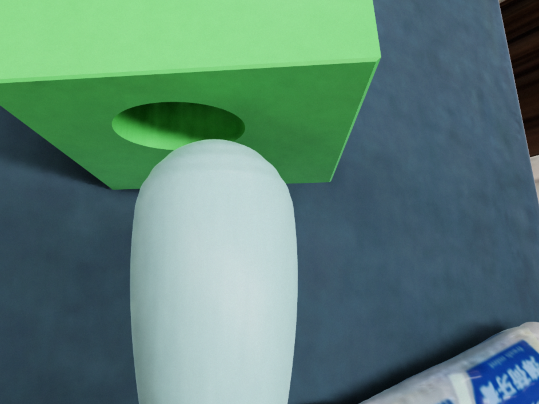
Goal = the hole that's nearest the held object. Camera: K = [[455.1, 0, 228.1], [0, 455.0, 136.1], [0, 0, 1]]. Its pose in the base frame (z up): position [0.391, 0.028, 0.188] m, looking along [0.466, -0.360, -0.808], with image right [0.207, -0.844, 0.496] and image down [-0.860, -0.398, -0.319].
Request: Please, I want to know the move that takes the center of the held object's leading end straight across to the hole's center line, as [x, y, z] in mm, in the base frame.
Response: [-0.2, 0.7, -17.5]
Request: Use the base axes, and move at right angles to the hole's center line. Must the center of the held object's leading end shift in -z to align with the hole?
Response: Yes
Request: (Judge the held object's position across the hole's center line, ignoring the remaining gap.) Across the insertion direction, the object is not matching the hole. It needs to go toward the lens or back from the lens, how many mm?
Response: Back from the lens, 16 mm.
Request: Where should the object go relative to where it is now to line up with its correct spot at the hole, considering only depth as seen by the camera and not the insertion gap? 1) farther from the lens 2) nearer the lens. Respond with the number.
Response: 1
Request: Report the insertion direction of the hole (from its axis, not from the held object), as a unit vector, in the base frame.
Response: [0.97, 0.25, 0.00]
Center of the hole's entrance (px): (179, 129)
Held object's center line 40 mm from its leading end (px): (213, 348)
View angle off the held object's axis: 69°
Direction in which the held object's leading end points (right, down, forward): [-0.01, -0.93, 0.37]
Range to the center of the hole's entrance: 11.5 cm
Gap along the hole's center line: 9 mm
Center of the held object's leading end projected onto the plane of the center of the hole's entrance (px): (214, 103)
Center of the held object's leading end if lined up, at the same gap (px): (178, 164)
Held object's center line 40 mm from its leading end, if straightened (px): (214, 348)
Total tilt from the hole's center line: 1°
